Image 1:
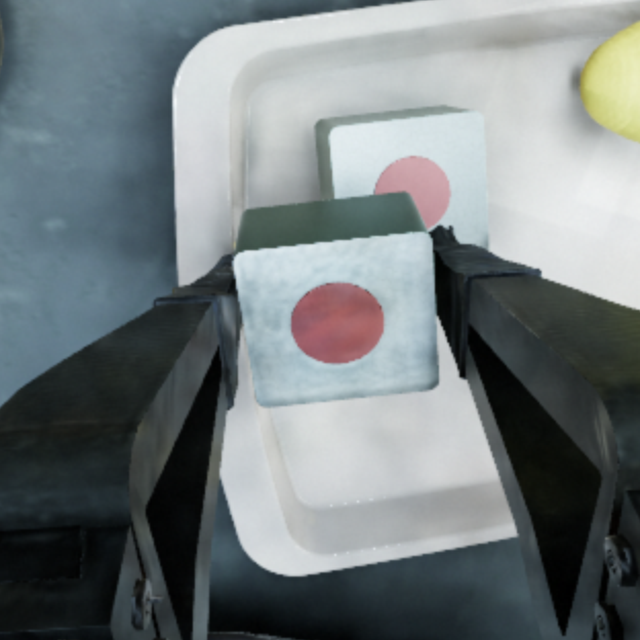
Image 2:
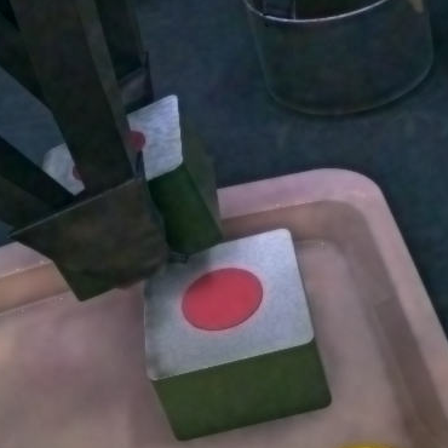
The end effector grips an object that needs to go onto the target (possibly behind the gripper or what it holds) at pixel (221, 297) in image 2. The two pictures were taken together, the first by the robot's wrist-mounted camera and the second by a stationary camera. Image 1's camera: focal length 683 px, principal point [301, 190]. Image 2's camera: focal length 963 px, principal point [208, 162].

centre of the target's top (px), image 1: [412, 195]
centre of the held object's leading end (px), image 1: [333, 272]
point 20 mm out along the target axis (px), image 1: [441, 214]
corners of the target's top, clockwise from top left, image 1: [327, 126], [485, 109], [491, 259], [341, 280]
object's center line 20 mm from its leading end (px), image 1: [339, 320]
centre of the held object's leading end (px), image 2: [150, 231]
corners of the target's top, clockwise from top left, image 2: [141, 260], [289, 223], [315, 339], [144, 380]
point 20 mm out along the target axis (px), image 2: [197, 230]
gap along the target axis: 6 mm
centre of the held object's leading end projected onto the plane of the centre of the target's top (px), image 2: [157, 249]
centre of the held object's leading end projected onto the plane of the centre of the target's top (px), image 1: [328, 264]
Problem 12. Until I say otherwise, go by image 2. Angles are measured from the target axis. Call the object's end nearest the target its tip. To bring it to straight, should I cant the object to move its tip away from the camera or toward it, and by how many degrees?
Tip away from the camera, 9°
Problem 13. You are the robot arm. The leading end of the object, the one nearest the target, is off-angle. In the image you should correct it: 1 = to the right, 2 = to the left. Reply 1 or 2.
2
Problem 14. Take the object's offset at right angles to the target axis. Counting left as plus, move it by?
-10 mm
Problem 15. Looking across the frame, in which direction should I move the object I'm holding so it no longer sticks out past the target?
To the right.
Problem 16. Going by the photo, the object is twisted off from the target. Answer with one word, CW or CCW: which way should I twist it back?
CW
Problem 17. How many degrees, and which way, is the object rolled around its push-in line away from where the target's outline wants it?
2° counterclockwise.
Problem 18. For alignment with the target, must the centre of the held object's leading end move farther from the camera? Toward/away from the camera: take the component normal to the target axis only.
no
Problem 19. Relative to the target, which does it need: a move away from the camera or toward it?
toward
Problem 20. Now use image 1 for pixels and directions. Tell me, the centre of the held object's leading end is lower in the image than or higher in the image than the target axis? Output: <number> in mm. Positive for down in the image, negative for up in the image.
16
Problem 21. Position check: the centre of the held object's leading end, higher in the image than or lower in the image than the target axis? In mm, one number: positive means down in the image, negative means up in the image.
16
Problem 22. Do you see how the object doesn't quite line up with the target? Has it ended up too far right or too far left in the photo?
It's ended up too far left.
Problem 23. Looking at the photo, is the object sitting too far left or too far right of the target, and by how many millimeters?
Too far left, 20 mm
